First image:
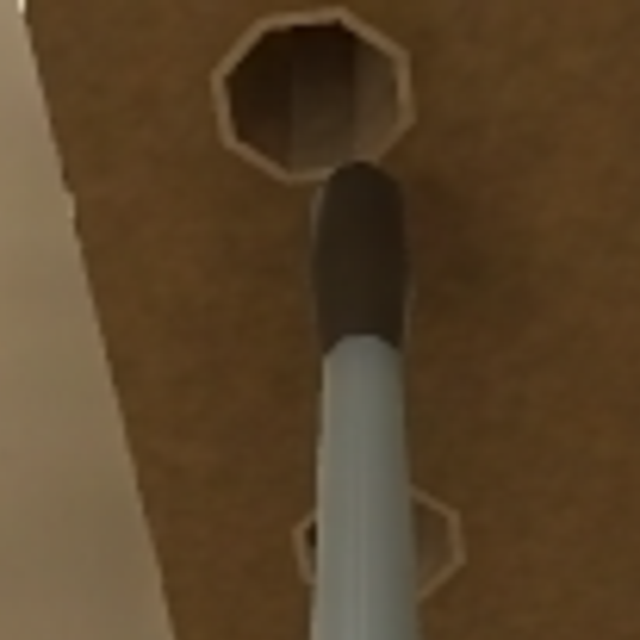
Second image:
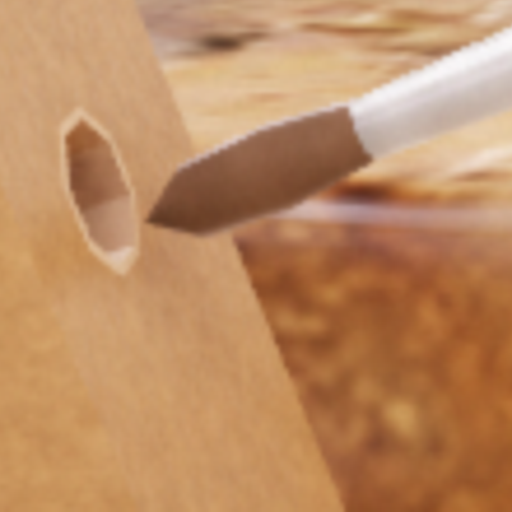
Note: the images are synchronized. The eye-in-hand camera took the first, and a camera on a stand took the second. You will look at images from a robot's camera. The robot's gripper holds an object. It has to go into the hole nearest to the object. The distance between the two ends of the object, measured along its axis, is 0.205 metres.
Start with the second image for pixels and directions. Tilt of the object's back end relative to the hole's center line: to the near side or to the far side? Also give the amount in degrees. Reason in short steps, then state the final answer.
If it were straight, the object would be seen about 68° from end-on
It's seen about 68° from end-on
Its back end leans 68 - 68 = 0°
=> 0 deg

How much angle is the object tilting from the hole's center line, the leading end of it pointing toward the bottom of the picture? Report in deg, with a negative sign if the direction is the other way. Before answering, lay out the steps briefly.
Leading end at (144, 222)
20 mm back along its center line: (389, 120)
If it were straight, that would be at (396, 140)
The difference has a component of 21.6 px toward the top of the picture
At about 14.3 px/mm, that's 21.6 / 14.3 = 1.5 mm
Its back end leans asin(1.5 / 20) = 4° that way, so its leading end points toward the bottom of the picture
=> +4

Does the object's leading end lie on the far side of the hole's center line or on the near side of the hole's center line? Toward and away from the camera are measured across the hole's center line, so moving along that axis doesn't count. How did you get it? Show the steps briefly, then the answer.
The second image: leading end at (144, 222), hole at (100, 191)
The first image: leading end at (358, 160), hole at (313, 98)
Let g be the gap along the axis, d the offset away from the second image's camera, and s the offset downward in the second image
s ≈ 3.1 mm
In the second image it looks 2.3 mm out along the axis: 0.93 g + 0.38 d = 2.3
In the first image it looks 2.8 mm across the axis (right is positive): 1.0 d - 0.1 s = 2.8
Solving: g = 1.2 mm, d = 3.1 mm
=> Far side
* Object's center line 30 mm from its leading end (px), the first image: (365, 513)
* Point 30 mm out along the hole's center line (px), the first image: (312, 483)
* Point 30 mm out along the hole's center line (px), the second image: (485, 64)
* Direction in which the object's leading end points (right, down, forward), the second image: [-0.87, 0.39, 0.29]
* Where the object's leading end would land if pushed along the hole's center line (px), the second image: (129, 227)
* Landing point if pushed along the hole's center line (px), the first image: (358, 146)
